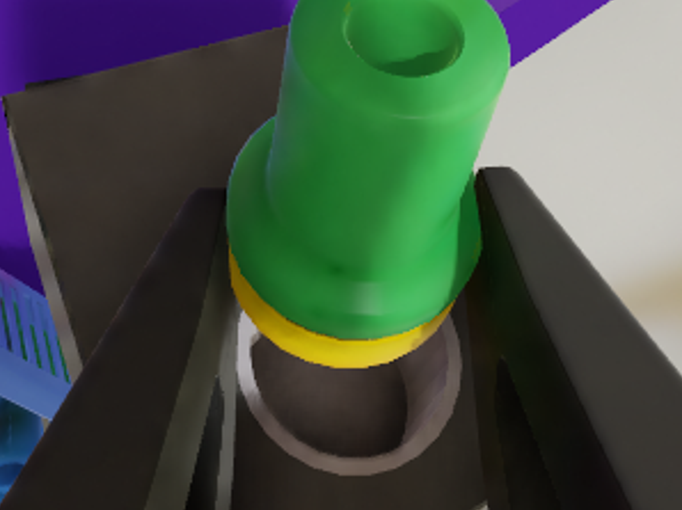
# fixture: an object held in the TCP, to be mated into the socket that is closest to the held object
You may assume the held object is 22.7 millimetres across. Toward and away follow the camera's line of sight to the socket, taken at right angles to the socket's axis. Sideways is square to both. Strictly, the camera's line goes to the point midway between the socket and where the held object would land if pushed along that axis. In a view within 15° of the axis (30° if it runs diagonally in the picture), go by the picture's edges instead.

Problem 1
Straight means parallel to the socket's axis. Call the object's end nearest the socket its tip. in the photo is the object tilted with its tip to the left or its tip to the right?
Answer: right
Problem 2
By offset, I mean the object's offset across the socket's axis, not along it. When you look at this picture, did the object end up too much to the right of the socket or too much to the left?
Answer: left
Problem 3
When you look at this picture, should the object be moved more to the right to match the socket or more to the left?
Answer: right
